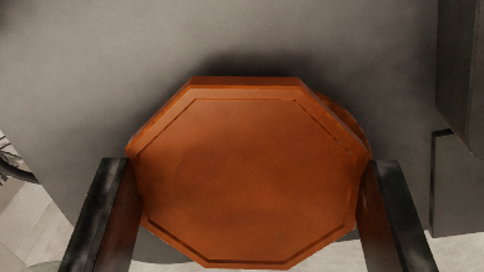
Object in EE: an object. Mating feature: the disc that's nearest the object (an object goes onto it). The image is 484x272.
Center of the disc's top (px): (265, 179)
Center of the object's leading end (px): (245, 176)
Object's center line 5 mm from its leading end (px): (245, 187)
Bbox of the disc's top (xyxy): [159, 86, 372, 245]
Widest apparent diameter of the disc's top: 213 px
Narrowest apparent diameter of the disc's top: 159 px
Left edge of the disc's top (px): (161, 179)
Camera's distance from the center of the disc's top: 11.2 cm
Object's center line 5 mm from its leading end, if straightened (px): (245, 188)
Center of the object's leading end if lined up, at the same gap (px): (265, 192)
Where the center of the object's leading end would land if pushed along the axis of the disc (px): (245, 163)

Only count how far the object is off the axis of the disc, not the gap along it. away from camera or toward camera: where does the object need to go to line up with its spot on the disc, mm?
away from camera, 6.4 mm

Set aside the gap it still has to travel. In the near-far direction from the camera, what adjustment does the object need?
Move it farther from the camera.

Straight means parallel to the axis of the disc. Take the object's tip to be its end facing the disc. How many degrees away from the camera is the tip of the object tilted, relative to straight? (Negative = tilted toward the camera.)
4.9°

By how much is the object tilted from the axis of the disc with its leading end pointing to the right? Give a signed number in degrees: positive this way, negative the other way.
-0.4

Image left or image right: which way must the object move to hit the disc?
Image right

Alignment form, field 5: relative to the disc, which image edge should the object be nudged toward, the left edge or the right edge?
Right edge
